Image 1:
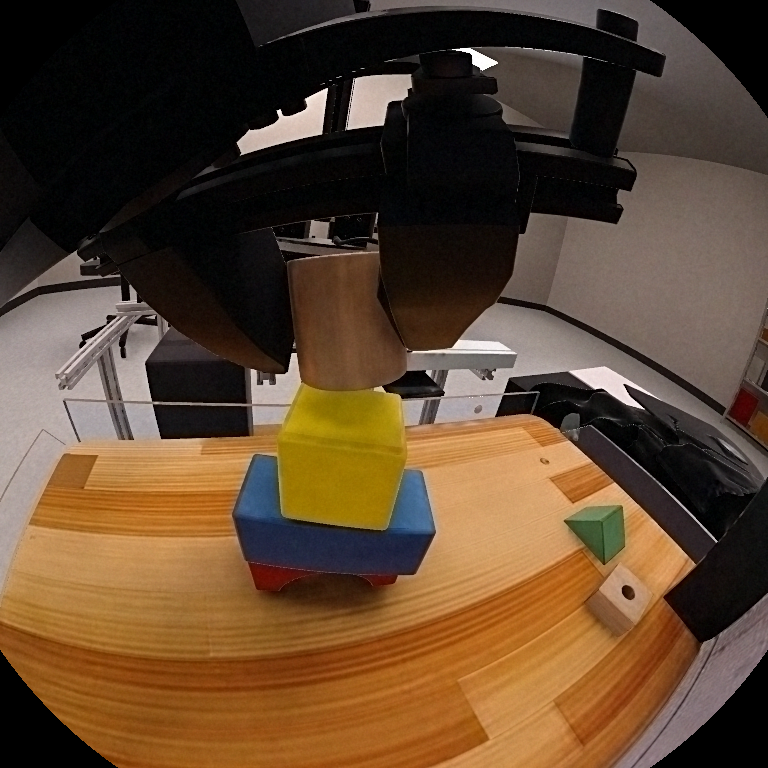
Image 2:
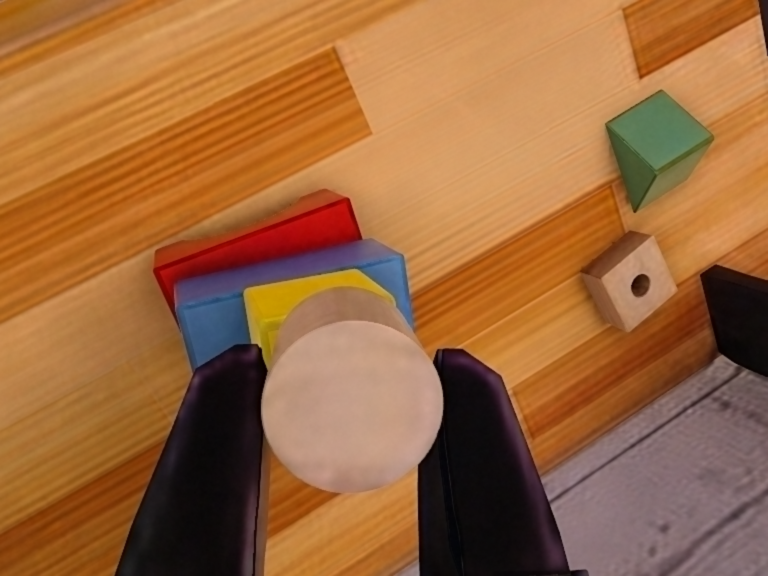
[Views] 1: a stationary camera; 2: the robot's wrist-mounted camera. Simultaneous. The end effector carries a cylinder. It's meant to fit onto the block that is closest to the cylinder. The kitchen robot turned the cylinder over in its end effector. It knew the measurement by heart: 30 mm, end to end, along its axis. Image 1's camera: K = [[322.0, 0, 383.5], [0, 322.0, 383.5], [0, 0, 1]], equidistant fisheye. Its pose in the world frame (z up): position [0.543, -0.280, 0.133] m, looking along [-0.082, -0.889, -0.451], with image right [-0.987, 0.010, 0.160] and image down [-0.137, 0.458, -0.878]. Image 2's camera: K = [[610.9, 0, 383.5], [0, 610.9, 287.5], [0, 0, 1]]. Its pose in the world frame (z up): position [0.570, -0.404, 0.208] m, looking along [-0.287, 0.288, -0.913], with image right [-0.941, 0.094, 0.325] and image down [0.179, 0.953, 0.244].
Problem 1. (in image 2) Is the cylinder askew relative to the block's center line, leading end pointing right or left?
right
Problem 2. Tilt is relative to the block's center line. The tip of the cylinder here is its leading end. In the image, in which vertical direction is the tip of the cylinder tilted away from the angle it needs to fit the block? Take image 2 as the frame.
Down
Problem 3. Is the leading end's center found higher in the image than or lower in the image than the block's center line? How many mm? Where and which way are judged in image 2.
higher, 7.0 mm
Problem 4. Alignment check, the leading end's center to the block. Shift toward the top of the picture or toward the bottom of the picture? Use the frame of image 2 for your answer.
down
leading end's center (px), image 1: (353, 371)
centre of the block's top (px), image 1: (347, 411)
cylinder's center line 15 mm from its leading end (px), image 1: (348, 314)
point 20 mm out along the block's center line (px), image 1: (357, 337)
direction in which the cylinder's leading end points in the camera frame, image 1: [0.05, 0.93, 0.37]
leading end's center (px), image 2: (344, 354)
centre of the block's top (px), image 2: (337, 371)
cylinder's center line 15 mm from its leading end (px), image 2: (348, 378)
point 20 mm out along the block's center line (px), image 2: (365, 411)
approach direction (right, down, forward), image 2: [-0.33, -0.24, 0.91]
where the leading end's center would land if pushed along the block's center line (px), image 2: (334, 341)
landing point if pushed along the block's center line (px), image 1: (350, 397)
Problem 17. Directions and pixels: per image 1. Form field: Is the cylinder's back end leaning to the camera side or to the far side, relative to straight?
The back end leans 6.2° to the far side.
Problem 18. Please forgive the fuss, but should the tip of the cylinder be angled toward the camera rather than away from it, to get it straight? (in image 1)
No
